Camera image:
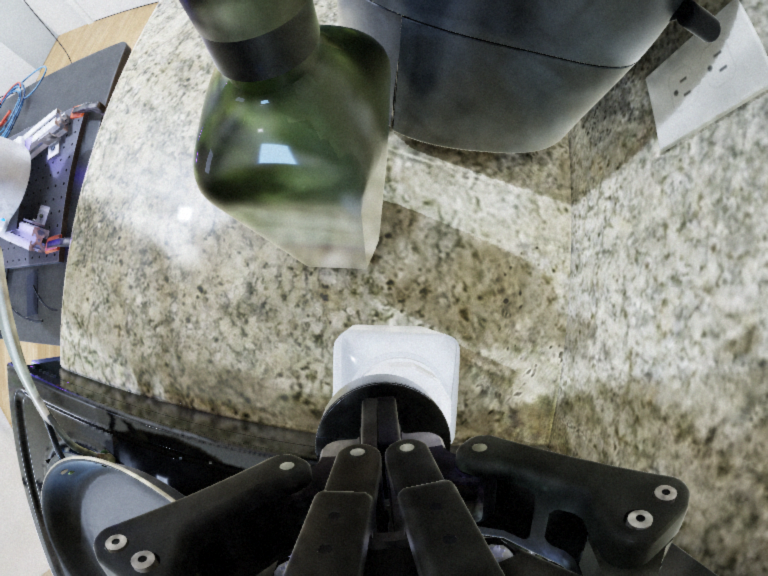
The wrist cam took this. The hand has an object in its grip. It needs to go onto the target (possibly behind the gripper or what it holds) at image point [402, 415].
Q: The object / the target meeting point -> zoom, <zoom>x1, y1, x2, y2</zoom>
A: <zoom>300, 280, 530, 510</zoom>
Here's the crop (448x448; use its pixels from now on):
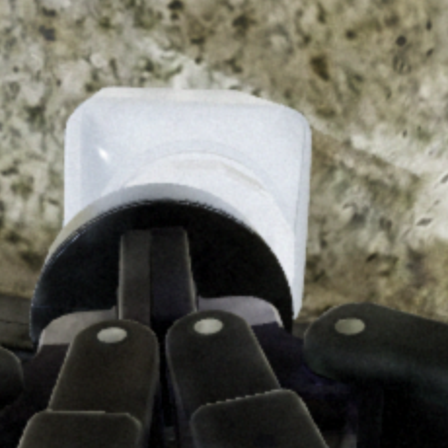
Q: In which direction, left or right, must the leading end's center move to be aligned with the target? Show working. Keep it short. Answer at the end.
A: Leading end at [158, 296], target at [198, 263]
Gap along the axis ≈ 10.0 mm
Pushed straight on, it lands at [157, 282]
Its miss has a component of 44.3 px left
Scale that way ≈ 4.06 px/mm
Offset = 44.3 / 4.06 = 10.9 mm
Answer: Right
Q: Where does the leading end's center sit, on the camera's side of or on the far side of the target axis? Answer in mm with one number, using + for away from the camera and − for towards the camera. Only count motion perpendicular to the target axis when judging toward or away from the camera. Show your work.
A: Leading end at [158, 296], target at [198, 263]
Gap along the axis ≈ 10.0 mm
Pushed straight on, it lands at [157, 282]
Its miss has a component of 10.8 px away from the camera
Scale that way ≈ 3.76 px/mm
Offset = 10.8 / 3.76 = 2.9 mm
Answer: +2.9
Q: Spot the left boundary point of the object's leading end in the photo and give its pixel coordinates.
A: [42, 314]
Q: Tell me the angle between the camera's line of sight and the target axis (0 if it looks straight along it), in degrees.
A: 18
